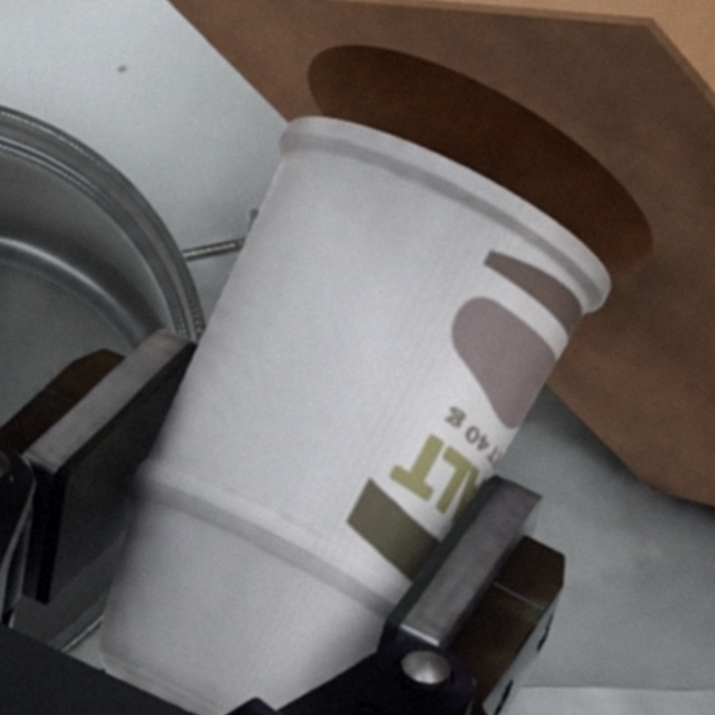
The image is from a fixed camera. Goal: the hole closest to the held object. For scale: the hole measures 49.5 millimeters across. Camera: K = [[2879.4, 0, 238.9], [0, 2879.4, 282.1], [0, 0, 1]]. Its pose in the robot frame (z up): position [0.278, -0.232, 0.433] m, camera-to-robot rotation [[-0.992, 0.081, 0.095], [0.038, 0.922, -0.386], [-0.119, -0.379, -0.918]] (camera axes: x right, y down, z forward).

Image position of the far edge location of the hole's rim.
[445, 219]

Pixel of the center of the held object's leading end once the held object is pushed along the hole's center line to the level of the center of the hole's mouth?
[472, 165]

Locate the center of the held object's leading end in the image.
[447, 206]

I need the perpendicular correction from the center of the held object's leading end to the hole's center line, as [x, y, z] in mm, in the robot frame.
[-0.7, 0.4, 1.2]

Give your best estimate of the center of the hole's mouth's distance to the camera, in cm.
36.6 cm

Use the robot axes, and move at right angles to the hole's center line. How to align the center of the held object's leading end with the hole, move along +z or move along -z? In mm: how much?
+z, 1.2 mm

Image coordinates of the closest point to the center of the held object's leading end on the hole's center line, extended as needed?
[453, 205]

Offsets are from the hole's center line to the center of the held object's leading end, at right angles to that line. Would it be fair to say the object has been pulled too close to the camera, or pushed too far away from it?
pushed

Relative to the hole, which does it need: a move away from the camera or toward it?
toward

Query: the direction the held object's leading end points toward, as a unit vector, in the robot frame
[-0.51, -0.85, 0.12]

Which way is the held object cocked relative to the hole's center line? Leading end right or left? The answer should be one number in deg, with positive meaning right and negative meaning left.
-3

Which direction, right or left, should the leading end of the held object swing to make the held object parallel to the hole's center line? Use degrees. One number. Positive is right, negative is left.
3

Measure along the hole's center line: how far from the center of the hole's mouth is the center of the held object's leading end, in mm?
6.5 mm

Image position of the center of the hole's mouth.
[477, 163]

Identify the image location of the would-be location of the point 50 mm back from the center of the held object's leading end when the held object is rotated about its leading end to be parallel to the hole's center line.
[250, 541]

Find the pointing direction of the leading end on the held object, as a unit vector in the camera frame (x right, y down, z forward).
[0.46, -0.87, 0.17]

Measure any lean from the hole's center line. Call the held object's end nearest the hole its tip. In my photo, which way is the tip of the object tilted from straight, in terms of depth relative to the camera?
Toward the camera

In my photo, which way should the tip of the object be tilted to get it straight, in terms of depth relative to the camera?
Away from the camera

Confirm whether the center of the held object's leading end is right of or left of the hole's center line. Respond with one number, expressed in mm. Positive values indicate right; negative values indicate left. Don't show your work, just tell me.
-0.5

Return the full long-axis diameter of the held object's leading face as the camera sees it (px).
362 px

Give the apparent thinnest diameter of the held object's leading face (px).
83 px
